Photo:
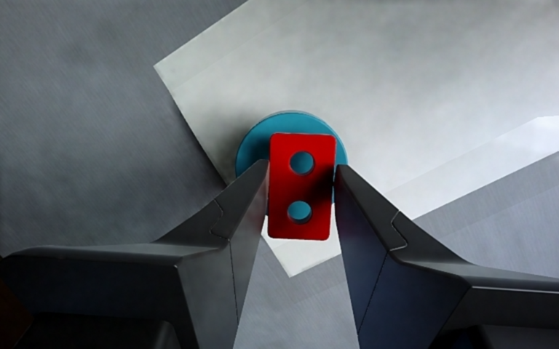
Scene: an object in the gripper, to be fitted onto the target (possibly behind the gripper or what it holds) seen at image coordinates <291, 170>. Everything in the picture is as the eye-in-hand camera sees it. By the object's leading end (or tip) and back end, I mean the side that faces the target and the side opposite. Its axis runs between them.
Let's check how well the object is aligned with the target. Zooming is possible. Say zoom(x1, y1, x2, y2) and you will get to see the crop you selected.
zoom(180, 50, 430, 300)
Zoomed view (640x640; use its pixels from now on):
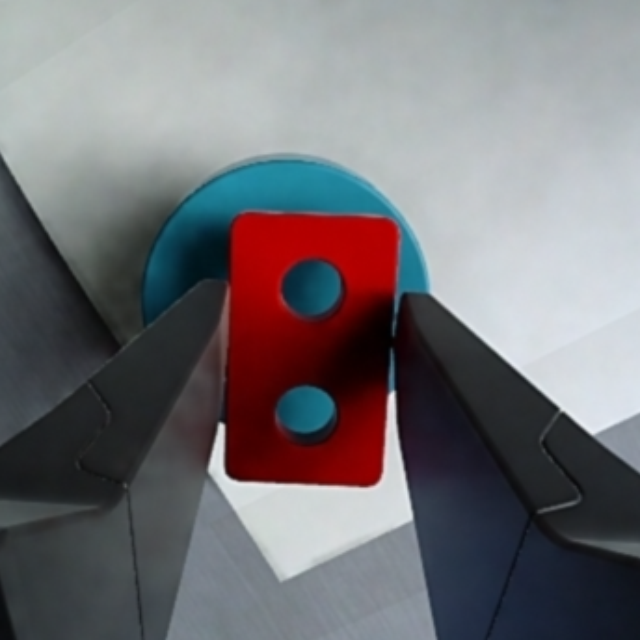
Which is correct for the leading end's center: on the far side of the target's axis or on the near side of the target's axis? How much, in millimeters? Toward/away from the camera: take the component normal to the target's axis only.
far side, 3.2 mm
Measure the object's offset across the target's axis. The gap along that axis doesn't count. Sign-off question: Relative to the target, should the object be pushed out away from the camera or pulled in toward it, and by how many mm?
In toward the camera, 3.2 mm
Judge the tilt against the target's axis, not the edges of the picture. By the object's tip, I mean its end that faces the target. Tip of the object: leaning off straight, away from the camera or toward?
Away
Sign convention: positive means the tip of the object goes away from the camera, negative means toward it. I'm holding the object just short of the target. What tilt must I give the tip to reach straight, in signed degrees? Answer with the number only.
-6.9
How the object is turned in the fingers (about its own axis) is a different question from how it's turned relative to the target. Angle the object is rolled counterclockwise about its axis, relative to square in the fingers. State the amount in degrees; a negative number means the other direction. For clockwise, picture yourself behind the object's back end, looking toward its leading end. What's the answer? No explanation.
0.9
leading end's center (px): [307, 345]
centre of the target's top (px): [284, 308]
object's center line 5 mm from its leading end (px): [308, 352]
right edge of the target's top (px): [432, 296]
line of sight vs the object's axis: 13.0°
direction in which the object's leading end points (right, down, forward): [0.03, -0.19, 0.98]
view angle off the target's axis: 16.9°
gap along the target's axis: 11.1 mm
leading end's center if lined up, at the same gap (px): [285, 327]
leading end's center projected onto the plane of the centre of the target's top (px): [304, 323]
